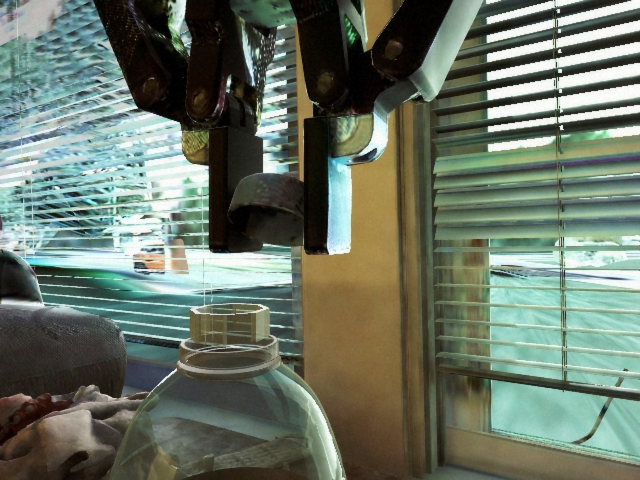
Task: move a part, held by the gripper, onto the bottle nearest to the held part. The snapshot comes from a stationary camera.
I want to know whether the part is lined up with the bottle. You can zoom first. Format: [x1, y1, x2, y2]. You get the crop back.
[150, 90, 400, 340]
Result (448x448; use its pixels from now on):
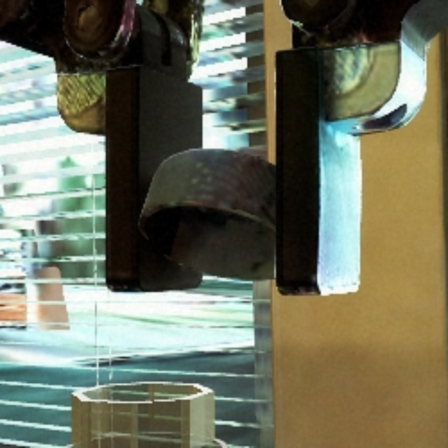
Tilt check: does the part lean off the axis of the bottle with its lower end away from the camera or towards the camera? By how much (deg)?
24° towards
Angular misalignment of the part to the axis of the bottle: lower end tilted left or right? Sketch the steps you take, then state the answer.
Lower end at (219, 245)
10 mm back along its center line: (232, 193)
If it were straight, that would be at (219, 183)
The difference has a component of 14.6 px right
At about 6.08 px/mm, that's 14.6 / 6.08 = 2.4 mm
Its top leans asin(2.4 / 10) = 14° that way, so its lower end points left
Answer: Left
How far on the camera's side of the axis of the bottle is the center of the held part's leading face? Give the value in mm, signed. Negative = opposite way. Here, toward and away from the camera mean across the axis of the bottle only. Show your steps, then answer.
Lower end at (219, 245), bottle at (143, 391)
Gap along the axis ≈ 22.5 mm
Pushed straight on, it lands at (220, 384)
Its miss has a component of 5.6 px away from the camera
Scale that way ≈ 0.94 px/mm
Offset = 5.6 / 0.94 = 6.0 mm
Answer: -6.0
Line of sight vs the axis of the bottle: 81°
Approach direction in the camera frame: [0.00, 1.00, 0.00]
